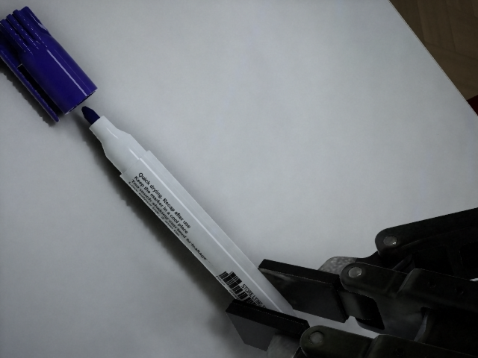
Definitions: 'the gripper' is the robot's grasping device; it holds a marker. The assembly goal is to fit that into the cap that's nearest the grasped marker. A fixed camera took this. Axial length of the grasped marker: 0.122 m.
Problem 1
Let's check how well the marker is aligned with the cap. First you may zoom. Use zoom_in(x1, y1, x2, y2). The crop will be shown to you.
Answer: zoom_in(50, 80, 150, 180)
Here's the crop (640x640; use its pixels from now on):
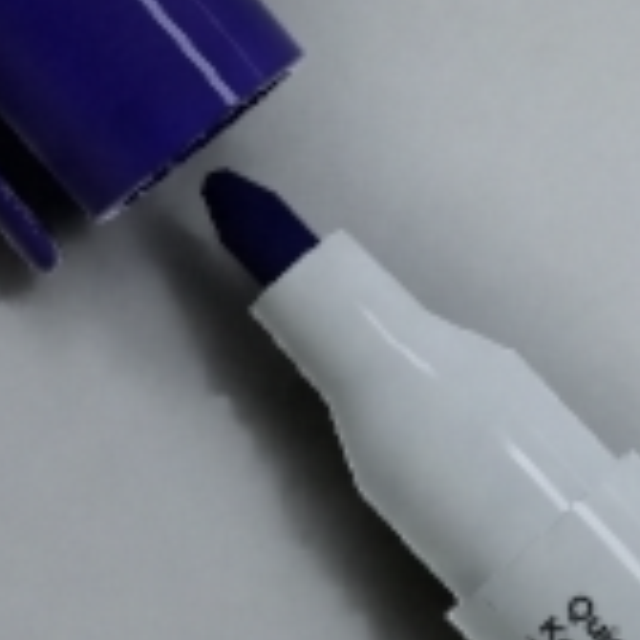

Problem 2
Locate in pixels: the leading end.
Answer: (207, 173)

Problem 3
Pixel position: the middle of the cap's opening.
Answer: (203, 140)

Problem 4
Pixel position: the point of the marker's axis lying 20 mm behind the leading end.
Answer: (442, 426)

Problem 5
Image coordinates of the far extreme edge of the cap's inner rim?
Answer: (206, 143)

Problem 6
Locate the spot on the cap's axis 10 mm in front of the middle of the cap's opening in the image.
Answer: (318, 274)

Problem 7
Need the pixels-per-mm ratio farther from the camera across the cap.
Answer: 0.7

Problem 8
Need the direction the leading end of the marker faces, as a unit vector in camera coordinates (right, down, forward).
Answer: [-0.66, -0.74, -0.17]

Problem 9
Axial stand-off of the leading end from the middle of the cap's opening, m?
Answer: 0.0015 m

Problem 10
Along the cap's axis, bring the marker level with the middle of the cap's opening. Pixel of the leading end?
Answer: (189, 152)

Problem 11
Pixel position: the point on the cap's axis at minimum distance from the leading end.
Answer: (221, 160)

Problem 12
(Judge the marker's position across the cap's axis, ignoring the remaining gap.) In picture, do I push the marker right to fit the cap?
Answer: Yes

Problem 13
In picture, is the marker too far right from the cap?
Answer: No

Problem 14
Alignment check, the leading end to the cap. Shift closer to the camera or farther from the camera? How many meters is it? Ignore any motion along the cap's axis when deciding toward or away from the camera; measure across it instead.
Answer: Hard to tell from this view: somewhere between 0.0180 m closer and 0.0100 m farther. I'd look again from closer, or from another side.

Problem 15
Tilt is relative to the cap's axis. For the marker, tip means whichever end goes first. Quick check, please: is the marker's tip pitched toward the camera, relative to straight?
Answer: No

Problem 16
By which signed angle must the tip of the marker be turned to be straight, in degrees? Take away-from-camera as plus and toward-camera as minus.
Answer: -4.7°

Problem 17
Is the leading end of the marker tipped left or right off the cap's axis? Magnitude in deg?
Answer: 2.1° left

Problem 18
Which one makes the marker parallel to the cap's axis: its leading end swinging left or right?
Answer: right
